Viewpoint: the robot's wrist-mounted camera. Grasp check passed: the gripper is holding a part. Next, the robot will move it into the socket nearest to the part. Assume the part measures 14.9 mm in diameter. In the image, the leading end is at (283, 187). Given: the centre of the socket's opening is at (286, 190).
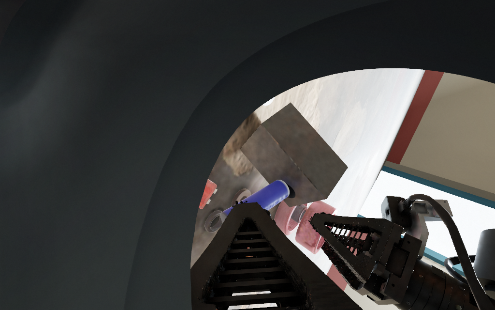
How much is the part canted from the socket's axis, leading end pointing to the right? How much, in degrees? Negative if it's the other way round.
12
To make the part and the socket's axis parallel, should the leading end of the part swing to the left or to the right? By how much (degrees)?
12° left
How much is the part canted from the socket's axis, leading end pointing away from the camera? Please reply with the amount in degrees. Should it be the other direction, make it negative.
7
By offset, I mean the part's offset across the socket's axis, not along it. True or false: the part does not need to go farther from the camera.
False
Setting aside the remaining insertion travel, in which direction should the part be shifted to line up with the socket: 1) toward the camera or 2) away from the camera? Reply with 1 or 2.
2
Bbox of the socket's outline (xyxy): [278, 182, 295, 198]
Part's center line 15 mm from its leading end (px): (269, 196)
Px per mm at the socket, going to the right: 1.3
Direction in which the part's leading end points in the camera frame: [0.77, -0.33, 0.55]
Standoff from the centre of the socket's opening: 2.4 mm
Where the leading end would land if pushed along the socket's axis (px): (285, 185)
